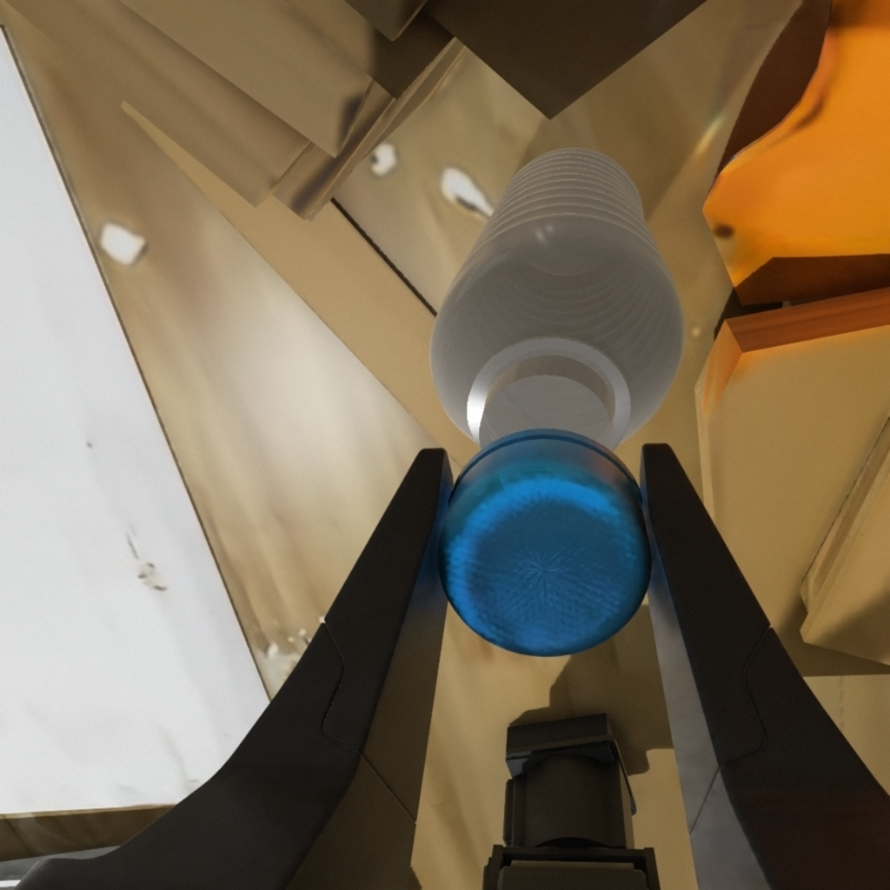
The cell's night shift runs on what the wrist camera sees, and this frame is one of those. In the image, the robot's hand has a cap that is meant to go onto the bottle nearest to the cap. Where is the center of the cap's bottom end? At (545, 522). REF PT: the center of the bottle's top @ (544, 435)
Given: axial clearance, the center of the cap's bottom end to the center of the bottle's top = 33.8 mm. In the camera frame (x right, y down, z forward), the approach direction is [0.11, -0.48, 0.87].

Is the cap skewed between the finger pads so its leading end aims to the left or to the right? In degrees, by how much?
left, 1°
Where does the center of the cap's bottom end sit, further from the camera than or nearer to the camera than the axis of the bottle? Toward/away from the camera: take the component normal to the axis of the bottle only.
nearer
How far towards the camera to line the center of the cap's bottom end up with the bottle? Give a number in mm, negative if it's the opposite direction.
-1.9
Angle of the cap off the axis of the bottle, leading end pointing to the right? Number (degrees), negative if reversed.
1
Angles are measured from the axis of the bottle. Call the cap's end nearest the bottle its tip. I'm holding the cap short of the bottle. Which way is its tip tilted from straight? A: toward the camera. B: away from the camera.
B
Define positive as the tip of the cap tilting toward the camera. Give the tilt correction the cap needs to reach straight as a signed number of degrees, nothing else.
9
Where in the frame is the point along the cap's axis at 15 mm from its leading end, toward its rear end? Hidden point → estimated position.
(544, 565)
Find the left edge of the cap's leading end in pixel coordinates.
(446, 520)
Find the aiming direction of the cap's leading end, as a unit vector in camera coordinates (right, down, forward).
[0.12, -0.33, 0.94]
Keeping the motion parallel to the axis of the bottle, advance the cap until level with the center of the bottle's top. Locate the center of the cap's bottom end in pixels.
(546, 426)
